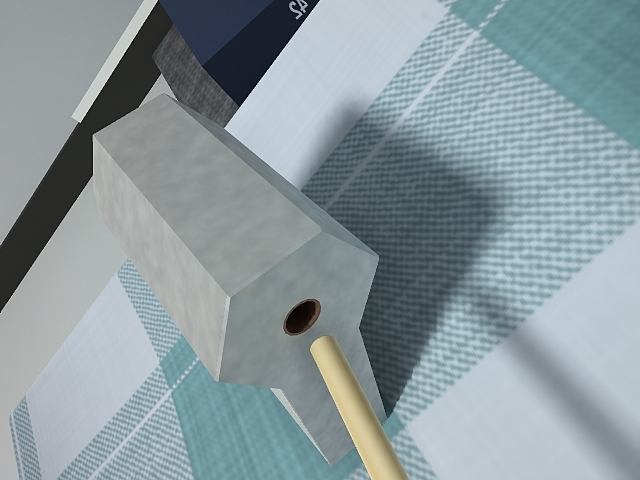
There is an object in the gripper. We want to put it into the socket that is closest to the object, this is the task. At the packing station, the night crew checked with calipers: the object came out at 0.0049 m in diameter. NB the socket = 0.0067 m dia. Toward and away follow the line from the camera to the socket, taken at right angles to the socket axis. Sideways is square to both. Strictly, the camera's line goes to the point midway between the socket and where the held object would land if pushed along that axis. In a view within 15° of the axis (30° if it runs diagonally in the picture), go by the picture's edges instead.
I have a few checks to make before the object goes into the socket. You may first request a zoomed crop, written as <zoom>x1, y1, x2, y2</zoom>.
<zoom>250, 260, 430, 440</zoom>
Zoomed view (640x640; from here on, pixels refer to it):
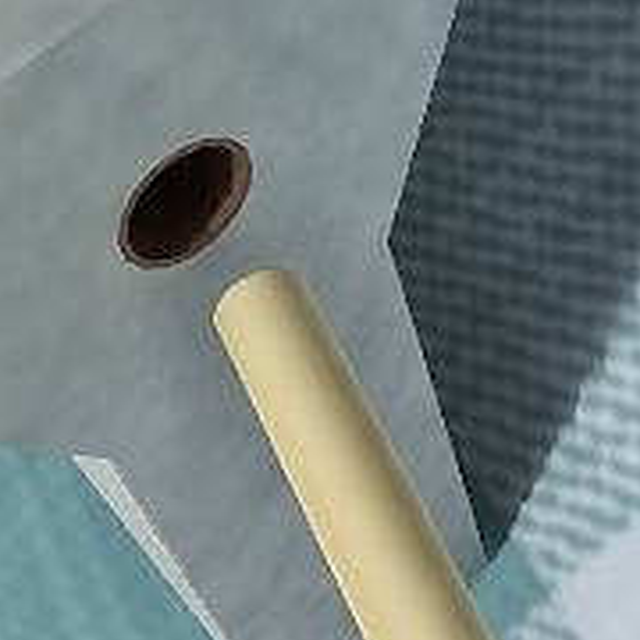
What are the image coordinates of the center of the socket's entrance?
(186, 204)
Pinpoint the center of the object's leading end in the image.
(256, 295)
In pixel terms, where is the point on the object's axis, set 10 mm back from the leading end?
(339, 461)
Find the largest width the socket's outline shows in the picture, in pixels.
140 px
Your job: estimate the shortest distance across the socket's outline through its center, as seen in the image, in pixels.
81 px
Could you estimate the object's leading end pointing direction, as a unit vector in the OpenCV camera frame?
[-0.38, -0.64, 0.67]
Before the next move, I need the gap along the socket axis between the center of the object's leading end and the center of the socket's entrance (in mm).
3 mm
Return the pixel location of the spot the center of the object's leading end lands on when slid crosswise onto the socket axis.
(222, 241)
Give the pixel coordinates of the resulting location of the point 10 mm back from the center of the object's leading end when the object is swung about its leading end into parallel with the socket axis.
(383, 431)
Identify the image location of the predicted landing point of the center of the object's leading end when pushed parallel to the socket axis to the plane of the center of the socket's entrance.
(222, 257)
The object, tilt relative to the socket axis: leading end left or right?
Right
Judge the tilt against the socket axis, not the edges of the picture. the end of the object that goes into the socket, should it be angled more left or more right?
left
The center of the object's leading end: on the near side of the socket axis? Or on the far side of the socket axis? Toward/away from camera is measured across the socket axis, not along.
Far side
